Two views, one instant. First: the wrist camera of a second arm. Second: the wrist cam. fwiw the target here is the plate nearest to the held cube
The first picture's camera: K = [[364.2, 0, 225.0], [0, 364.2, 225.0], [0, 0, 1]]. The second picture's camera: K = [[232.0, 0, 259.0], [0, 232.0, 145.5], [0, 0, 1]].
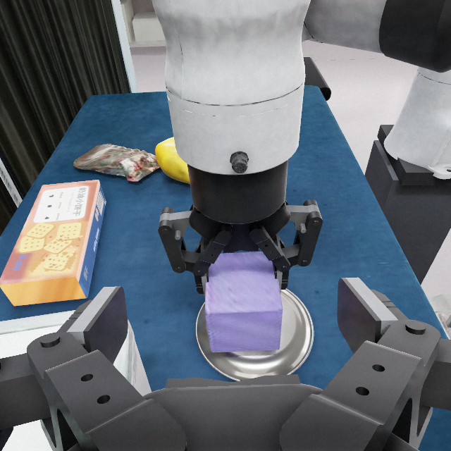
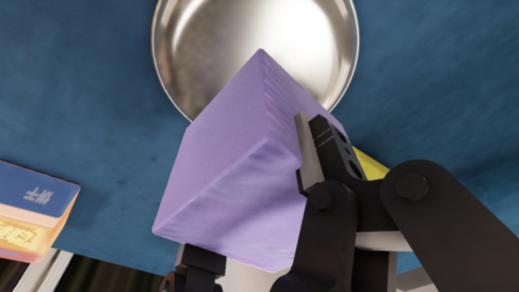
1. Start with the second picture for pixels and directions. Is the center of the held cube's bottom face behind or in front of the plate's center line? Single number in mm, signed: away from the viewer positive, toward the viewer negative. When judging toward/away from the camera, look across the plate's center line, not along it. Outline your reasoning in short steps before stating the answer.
The second picture: leading end at (264, 126), plate at (257, 77)
The first picture: leading end at (243, 320), plate at (254, 319)
Let g be the gap along the axis, d the offset away from the second picture's camera, and s the offset to the right in the second picture
s ≈ 1.6 mm
In the second picture it looks 30.4 mm out along the axis: 0.43 g + 0.9 d - 0.01 s = 30.4
In the first picture it looks -2.2 mm out along the axis: 0.54 g - 0.68 d - 0.49 s = -2.2
Solving: g = 24.9 mm, d = 21.9 mm
Answer: 21.9
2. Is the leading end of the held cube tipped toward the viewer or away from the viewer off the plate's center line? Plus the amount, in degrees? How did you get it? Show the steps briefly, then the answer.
If it were straight, the held cube would be seen about 37° from end-on
It's seen about 37° from end-on
Its back end leans 37 - 37 = 0°
Answer: 0 degrees
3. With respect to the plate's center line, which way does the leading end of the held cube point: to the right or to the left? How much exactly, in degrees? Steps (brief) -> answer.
Leading end at (264, 126)
50 mm back along its center line: (268, 189)
If it were straight, that would be at (270, 189)
The difference has a component of 1.4 px to the left
At about 2.08 px/mm, that's 1.4 / 2.08 = 0.7 mm
Its back end leans asin(0.7 / 50) = 1° that way, so its leading end points to the right
Answer: right, 1 degree
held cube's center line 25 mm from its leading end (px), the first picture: (243, 307)
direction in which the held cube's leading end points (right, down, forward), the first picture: [0.05, 0.74, 0.67]
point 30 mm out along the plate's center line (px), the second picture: (259, 101)
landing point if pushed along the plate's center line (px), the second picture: (262, 105)
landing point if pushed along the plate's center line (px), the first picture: (243, 333)
